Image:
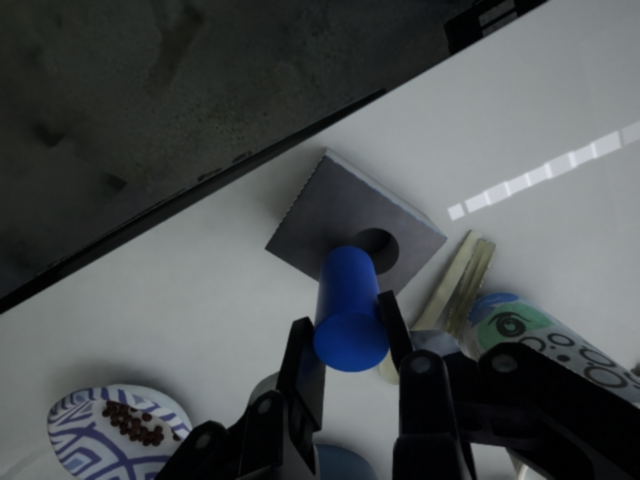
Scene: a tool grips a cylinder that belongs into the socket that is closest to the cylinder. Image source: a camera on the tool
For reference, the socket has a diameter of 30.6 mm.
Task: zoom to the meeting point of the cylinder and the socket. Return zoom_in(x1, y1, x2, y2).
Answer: zoom_in(250, 180, 450, 380)
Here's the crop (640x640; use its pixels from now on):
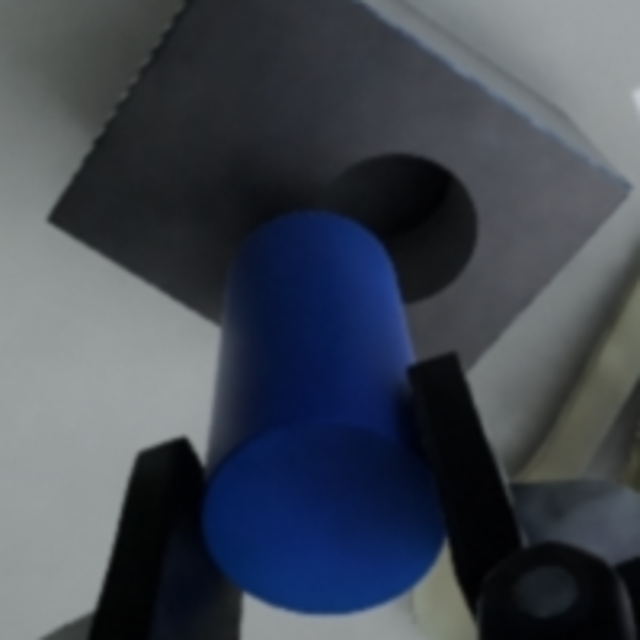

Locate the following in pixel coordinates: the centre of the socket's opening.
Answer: (393, 232)

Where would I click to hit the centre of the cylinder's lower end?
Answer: (310, 287)

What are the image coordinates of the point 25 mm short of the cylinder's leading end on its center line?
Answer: (314, 366)

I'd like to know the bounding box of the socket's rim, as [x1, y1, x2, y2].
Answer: [310, 153, 477, 305]

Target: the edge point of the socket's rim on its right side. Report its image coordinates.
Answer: (478, 222)

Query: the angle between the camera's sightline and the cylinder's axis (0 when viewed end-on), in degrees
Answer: 29

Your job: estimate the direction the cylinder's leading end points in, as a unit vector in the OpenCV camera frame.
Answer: [0.06, -0.39, 0.92]

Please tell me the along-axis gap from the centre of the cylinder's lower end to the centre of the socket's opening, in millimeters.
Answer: 11.0

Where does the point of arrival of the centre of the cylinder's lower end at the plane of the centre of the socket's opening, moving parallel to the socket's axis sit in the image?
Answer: (309, 260)

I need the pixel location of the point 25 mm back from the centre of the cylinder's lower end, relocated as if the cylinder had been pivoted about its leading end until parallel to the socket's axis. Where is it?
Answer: (312, 362)

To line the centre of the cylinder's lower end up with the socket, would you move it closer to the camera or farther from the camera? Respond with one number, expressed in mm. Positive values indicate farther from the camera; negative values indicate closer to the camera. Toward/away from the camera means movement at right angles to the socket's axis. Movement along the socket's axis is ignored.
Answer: -3.6

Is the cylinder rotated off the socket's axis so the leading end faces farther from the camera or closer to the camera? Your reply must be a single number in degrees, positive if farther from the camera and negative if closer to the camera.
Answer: -1

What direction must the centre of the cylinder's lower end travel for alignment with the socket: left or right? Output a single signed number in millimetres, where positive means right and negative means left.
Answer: 16.0

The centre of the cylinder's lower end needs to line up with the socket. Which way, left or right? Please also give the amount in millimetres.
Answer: 16.0 mm right

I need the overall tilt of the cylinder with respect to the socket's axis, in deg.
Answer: 1
